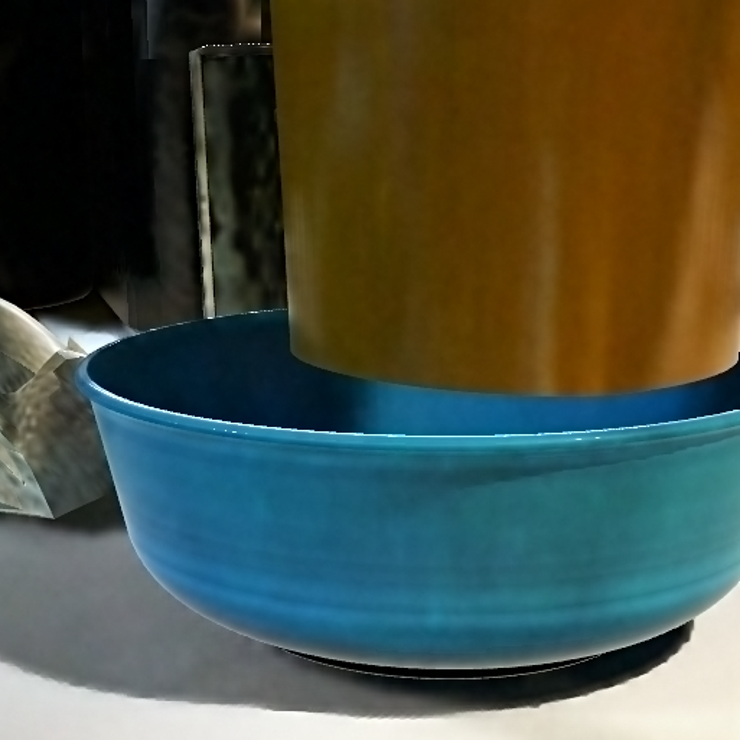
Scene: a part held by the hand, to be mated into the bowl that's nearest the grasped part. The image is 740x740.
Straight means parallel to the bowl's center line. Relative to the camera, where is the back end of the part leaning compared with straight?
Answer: Away from the camera

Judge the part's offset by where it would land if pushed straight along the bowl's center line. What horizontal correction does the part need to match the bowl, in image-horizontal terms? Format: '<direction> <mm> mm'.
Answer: left 10.6 mm

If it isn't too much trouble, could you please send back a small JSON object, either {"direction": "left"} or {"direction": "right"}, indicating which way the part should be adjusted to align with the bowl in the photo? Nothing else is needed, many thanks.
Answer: {"direction": "left"}

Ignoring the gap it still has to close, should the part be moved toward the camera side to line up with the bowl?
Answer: No

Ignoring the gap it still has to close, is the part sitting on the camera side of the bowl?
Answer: Yes
